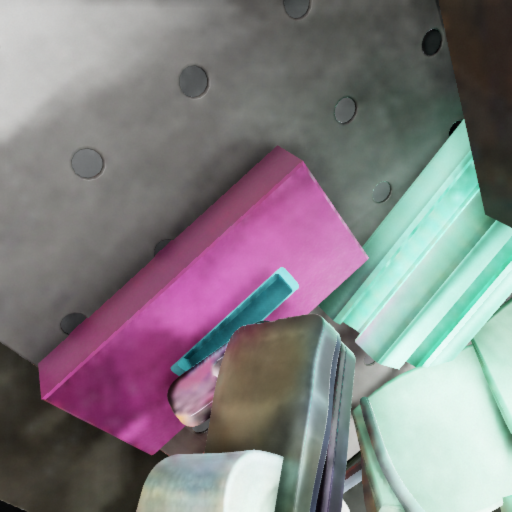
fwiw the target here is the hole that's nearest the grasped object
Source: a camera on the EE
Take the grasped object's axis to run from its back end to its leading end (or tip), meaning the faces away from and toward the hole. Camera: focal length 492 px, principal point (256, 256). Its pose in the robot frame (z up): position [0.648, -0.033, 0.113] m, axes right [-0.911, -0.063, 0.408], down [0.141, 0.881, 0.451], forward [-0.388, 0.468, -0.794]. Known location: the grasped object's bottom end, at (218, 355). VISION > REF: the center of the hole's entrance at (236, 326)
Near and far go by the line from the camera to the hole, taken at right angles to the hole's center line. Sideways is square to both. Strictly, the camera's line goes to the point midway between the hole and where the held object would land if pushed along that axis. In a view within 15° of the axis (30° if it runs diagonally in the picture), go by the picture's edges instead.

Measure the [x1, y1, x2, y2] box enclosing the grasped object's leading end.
[164, 315, 268, 396]

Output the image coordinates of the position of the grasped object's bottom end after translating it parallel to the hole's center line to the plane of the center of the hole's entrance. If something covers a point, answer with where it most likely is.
(211, 343)

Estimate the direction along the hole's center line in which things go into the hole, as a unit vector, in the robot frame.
[0.00, 0.00, -1.00]

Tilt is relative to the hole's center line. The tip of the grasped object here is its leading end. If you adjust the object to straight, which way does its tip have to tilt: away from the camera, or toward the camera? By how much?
Toward the camera, 2 degrees

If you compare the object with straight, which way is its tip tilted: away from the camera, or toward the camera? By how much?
Away from the camera, 2 degrees

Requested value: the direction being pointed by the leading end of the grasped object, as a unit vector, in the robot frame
[0.03, 0.05, -1.00]

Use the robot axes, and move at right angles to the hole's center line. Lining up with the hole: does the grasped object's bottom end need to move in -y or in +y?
-y

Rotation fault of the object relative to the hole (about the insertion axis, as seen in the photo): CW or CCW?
CW

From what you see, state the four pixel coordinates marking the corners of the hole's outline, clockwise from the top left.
(176, 364), (277, 272), (293, 290), (196, 379)

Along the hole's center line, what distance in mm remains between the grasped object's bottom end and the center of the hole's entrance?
4 mm

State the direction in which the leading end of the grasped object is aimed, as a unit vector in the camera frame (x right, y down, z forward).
[-0.44, -0.40, 0.81]

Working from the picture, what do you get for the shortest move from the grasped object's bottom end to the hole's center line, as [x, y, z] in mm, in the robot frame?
[-5.7, -3.4, 0.0]
